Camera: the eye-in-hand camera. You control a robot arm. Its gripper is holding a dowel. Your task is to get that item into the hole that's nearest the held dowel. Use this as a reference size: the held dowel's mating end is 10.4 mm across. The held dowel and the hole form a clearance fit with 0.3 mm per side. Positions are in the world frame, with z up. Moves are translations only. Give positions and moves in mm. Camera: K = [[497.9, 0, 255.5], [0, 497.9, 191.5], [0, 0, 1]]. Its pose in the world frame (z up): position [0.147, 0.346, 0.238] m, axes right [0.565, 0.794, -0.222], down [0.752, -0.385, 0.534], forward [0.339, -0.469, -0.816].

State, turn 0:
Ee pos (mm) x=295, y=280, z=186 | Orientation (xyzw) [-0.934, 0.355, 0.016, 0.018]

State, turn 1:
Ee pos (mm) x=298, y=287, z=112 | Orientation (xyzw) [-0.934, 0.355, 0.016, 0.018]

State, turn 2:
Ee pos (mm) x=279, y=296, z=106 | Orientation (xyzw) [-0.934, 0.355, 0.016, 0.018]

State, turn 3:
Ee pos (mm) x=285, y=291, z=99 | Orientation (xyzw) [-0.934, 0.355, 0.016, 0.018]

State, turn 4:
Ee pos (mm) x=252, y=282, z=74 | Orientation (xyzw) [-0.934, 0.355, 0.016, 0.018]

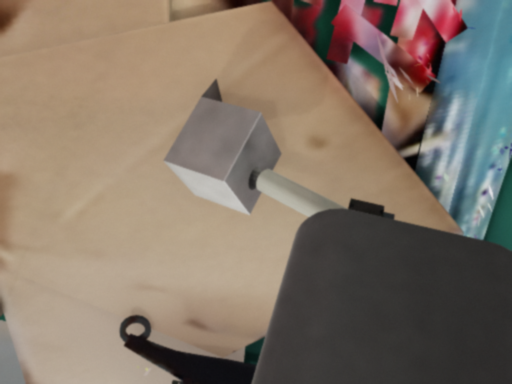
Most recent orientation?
[-0.934, 0.355, 0.016, 0.018]
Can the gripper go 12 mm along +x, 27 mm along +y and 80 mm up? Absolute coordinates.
x=264, y=309, z=154
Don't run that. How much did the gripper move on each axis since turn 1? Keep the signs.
x=-46, y=-5, z=-38
